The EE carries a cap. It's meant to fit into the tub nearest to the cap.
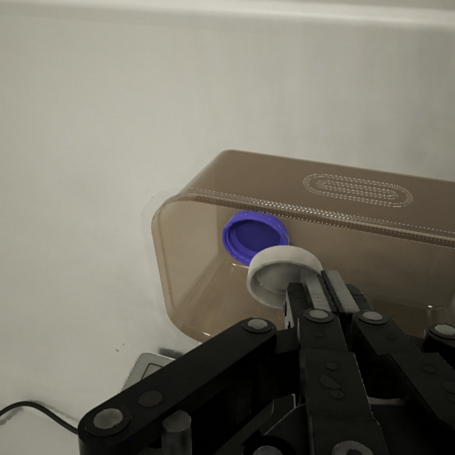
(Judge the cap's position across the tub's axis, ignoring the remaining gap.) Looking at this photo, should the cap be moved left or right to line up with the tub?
It should be moved right.
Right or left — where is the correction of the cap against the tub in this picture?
Right
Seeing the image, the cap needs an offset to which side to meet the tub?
The right
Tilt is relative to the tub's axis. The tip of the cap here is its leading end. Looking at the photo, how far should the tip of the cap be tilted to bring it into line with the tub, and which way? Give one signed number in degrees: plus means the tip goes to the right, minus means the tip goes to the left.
10°
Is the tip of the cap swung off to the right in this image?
No.
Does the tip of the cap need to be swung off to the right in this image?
Yes.
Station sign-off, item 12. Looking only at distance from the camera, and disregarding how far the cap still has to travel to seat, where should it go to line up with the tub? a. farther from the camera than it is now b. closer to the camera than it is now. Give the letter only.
a
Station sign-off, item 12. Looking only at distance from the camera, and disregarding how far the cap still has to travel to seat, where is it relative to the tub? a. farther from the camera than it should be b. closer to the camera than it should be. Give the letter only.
b
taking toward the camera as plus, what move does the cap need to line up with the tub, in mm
-25.9 mm
